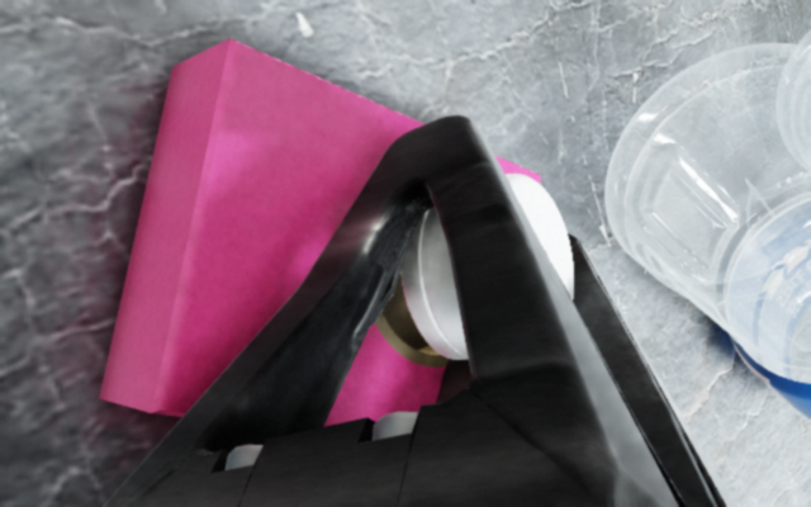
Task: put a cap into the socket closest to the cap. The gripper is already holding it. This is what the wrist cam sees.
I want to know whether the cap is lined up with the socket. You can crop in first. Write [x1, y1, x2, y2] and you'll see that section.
[210, 80, 560, 430]
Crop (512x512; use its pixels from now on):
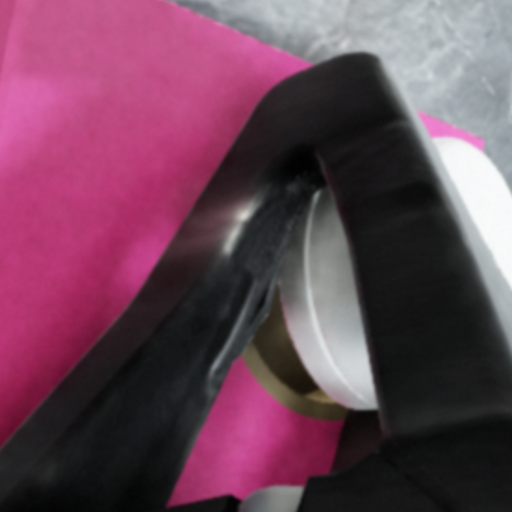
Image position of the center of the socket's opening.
[337, 277]
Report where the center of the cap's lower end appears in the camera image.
[353, 282]
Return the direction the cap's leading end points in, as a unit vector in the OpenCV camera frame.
[-0.79, 0.13, 0.59]
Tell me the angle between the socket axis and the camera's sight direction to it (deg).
42°
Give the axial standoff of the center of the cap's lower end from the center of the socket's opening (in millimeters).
10.4 mm
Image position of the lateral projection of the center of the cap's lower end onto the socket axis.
[394, 276]
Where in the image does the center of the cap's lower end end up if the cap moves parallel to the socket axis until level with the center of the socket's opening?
[297, 284]
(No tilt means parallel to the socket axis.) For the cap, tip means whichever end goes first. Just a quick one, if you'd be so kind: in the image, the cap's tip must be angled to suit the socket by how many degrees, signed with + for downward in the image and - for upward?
-5°
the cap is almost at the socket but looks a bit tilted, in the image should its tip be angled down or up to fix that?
its tip should be angled up.
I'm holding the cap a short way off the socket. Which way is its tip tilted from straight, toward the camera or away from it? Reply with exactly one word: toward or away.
toward
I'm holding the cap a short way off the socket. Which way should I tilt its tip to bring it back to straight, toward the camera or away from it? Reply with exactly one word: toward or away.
away
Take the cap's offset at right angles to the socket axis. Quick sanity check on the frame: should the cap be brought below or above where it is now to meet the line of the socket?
Above
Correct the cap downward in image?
No
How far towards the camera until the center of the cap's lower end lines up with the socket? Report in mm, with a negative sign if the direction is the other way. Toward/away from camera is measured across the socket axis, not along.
-6.7
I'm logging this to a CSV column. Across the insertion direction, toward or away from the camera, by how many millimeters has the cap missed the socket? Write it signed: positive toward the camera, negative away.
6.7
